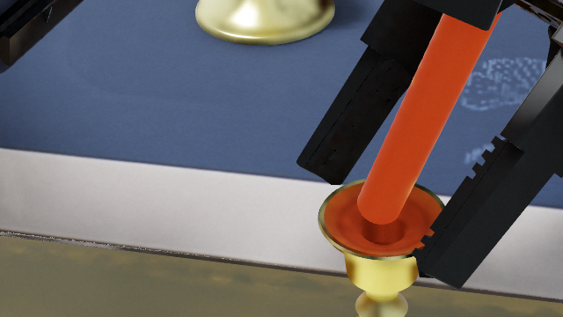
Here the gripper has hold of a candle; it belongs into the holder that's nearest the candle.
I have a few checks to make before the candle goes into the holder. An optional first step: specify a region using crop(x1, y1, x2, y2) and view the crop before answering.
crop(250, 77, 490, 317)
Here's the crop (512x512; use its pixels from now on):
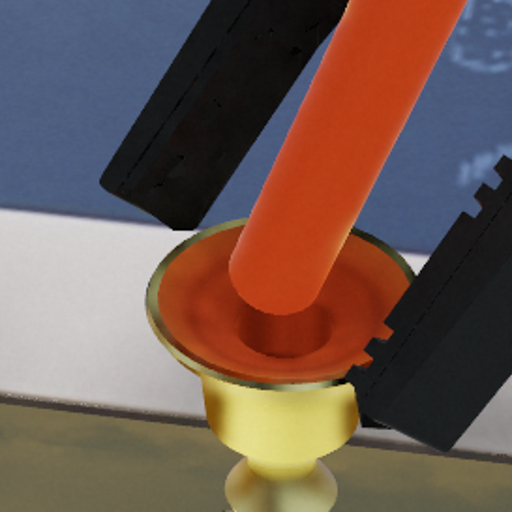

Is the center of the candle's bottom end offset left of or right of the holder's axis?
left

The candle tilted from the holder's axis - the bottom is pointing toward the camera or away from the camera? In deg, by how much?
away, 14°

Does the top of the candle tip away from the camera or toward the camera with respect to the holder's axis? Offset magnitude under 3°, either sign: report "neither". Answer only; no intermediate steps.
toward

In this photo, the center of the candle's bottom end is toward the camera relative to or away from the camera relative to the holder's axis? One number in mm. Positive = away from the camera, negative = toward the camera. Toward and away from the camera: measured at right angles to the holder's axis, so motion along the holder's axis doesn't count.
-3.5

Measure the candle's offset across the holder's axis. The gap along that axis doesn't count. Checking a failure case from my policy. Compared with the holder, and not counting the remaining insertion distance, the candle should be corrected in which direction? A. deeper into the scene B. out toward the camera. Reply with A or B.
A
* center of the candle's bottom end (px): (271, 280)
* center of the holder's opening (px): (284, 295)
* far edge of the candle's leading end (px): (275, 244)
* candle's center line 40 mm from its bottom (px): (375, 67)
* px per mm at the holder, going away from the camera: 4.9
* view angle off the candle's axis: 41°
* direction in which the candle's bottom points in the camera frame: [-0.23, 0.62, 0.75]
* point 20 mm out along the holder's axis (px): (287, 165)
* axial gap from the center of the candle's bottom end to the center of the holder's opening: 5.0 mm
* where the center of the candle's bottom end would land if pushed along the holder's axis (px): (271, 312)
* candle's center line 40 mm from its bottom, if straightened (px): (276, 2)
